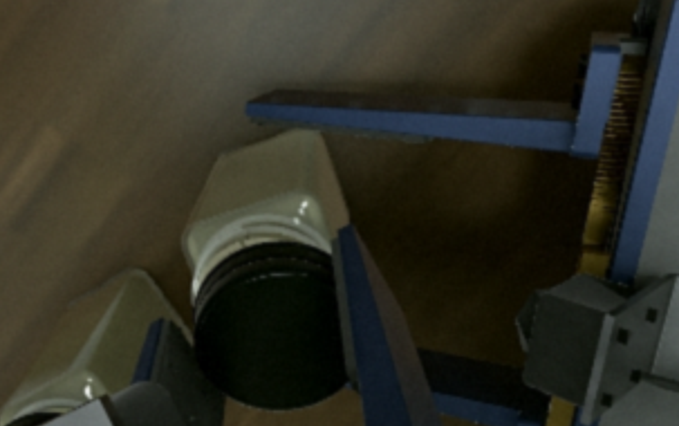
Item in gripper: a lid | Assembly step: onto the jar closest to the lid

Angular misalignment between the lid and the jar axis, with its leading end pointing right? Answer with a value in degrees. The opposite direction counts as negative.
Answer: -5
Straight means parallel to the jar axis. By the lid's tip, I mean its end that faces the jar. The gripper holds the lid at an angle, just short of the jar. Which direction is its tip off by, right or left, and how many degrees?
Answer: Left, 5 degrees
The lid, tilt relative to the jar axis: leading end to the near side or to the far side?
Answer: Near side
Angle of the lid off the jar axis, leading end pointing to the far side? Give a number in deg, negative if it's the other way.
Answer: -7
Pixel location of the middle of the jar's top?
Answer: (264, 305)
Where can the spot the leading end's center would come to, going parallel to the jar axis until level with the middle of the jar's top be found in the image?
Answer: (280, 306)
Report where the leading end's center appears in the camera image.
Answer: (279, 315)
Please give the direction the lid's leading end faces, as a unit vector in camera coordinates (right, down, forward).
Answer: [0.00, -0.52, 0.85]
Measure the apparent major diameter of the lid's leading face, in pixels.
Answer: 172 px
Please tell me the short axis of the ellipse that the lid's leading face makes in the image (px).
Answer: 143 px
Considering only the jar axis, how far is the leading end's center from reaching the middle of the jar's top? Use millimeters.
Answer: 5.2 mm
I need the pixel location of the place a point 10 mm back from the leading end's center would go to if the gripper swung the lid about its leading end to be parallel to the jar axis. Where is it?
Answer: (277, 334)
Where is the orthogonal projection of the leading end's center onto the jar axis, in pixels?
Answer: (263, 314)
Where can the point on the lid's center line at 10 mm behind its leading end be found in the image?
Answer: (280, 339)
